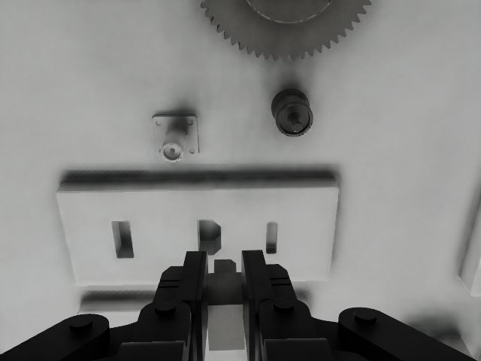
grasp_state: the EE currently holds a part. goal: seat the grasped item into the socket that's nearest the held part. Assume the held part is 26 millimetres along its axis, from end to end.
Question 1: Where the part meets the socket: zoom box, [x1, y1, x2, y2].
[130, 170, 320, 360]
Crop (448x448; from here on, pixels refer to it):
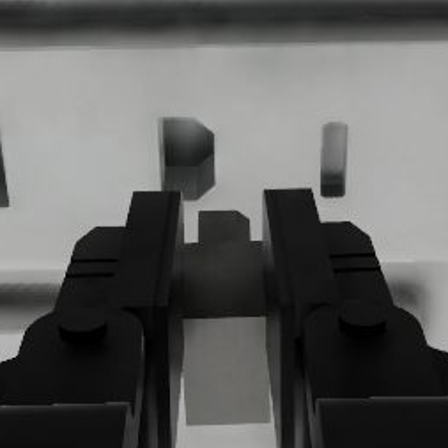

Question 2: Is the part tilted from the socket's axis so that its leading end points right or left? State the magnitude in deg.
0°

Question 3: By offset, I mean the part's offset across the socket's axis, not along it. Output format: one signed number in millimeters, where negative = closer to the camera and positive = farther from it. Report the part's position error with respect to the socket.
-2.1

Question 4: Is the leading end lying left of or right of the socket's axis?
Right

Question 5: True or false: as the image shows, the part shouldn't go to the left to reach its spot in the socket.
False
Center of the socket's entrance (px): [187, 160]
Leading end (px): [225, 250]
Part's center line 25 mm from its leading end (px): [226, 368]
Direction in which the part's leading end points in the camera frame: [-0.03, -0.49, 0.87]
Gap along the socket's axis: 27.8 mm
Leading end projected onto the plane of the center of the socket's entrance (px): [226, 151]
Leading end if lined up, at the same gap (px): [181, 259]
